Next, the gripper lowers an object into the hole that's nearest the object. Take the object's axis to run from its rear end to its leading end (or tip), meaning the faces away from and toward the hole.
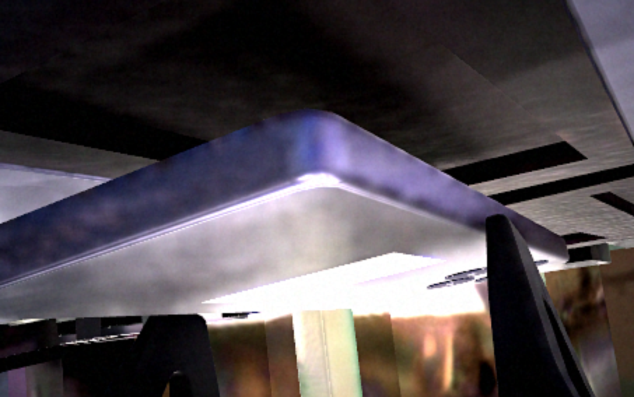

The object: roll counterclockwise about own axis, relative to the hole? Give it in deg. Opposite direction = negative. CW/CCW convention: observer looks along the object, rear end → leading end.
-4.4
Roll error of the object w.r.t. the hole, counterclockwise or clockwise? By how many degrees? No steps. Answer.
4.4° clockwise
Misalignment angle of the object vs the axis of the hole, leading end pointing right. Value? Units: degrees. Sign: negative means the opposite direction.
-3.5
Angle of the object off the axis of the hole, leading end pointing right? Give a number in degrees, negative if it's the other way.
-3.5
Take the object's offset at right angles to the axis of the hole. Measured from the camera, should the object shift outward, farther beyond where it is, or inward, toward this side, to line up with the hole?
Outward
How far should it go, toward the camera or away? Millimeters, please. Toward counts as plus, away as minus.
-4.7 mm
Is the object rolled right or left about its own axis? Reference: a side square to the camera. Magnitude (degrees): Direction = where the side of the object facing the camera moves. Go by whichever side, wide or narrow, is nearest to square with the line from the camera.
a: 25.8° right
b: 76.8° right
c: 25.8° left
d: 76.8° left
c
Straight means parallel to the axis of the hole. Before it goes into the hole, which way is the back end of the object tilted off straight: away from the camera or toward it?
The back end is tilted 3.6° toward the camera.
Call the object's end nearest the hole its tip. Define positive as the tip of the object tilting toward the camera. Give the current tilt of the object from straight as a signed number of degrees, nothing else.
-3.6
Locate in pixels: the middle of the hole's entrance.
(367, 144)
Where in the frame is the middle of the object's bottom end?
(351, 246)
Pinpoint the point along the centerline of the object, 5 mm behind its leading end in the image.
(355, 267)
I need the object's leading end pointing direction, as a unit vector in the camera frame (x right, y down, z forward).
[-0.18, -0.96, 0.20]
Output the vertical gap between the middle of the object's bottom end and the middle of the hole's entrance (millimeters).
25.2
